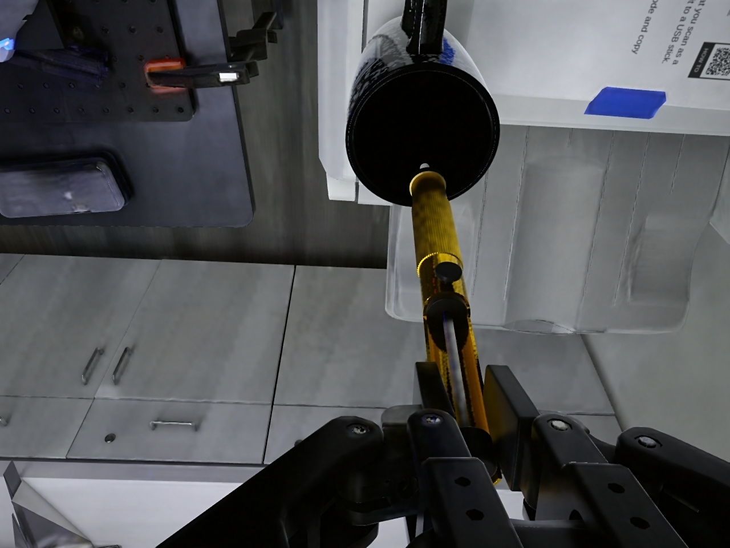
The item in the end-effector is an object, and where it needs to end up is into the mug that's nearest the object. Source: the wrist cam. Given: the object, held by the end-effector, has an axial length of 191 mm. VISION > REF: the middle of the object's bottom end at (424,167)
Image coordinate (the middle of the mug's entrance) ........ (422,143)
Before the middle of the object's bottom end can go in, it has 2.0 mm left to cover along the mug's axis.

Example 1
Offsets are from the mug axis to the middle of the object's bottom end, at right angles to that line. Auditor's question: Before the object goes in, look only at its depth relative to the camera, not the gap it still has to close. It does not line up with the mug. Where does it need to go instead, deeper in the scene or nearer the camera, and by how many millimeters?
Nearer the camera, 14 mm
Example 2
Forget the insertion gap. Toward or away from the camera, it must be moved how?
Toward the camera
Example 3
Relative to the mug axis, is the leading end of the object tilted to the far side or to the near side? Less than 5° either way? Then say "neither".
neither
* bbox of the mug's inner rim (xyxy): [351, 71, 494, 203]
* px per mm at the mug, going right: 1.8
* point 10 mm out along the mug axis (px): (423,151)
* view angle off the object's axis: 28°
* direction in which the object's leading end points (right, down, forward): [0.02, -0.63, 0.78]
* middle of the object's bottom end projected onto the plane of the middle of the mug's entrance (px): (424,165)
